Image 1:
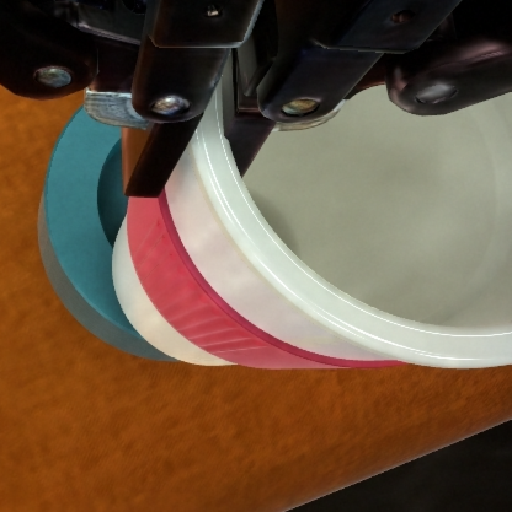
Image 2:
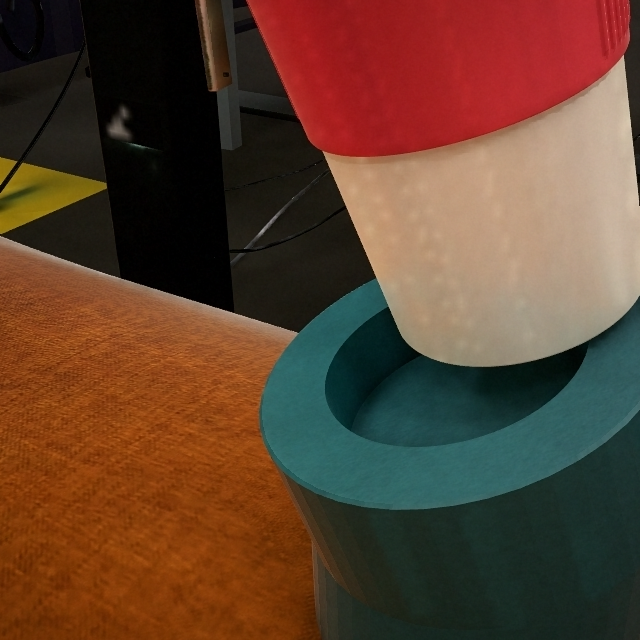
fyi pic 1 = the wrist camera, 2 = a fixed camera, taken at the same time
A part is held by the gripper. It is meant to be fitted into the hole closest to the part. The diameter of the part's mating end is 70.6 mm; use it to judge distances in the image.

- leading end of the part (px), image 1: [206, 269]
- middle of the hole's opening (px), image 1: [193, 200]
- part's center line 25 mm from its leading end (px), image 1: [225, 255]
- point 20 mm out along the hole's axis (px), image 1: [207, 184]
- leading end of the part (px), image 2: [516, 291]
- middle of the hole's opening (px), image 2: [451, 353]
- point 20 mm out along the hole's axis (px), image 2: [431, 292]
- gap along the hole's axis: 2.8 mm
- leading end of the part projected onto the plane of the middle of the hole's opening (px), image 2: [519, 299]
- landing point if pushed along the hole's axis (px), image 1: [204, 270]
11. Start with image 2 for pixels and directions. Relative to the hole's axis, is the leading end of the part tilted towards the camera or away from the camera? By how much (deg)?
0.6° towards
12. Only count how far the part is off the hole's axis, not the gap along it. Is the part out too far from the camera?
Yes
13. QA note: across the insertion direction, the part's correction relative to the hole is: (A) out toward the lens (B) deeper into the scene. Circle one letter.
A
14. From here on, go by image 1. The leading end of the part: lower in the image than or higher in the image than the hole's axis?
lower
